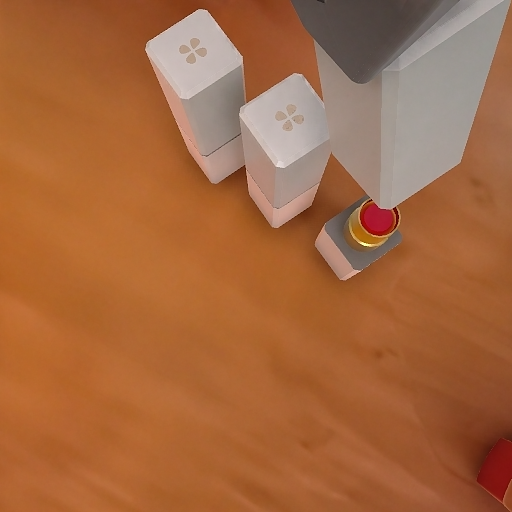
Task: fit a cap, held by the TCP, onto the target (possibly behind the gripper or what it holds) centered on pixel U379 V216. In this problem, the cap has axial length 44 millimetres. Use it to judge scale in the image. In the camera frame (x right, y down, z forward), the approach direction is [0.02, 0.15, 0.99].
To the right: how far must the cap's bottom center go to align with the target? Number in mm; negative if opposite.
6.2

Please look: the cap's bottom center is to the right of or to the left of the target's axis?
Left

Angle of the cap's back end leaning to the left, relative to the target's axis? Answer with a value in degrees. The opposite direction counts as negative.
13

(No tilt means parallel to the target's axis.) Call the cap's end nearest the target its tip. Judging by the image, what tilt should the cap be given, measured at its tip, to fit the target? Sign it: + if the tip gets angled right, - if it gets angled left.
-13°

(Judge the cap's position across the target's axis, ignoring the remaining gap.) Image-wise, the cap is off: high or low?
High

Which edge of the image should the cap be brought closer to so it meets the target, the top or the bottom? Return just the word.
bottom

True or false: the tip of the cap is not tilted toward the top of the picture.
True

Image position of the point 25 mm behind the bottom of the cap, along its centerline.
[399, 76]

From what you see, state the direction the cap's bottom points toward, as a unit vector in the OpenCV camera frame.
[0.24, 0.34, 0.91]

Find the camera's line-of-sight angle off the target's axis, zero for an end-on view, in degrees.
19 deg

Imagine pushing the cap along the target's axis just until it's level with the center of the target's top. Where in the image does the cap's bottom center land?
[358, 201]

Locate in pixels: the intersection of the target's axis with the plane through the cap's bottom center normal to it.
[423, 174]

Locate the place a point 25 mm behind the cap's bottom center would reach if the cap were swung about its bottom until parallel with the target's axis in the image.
[434, 98]
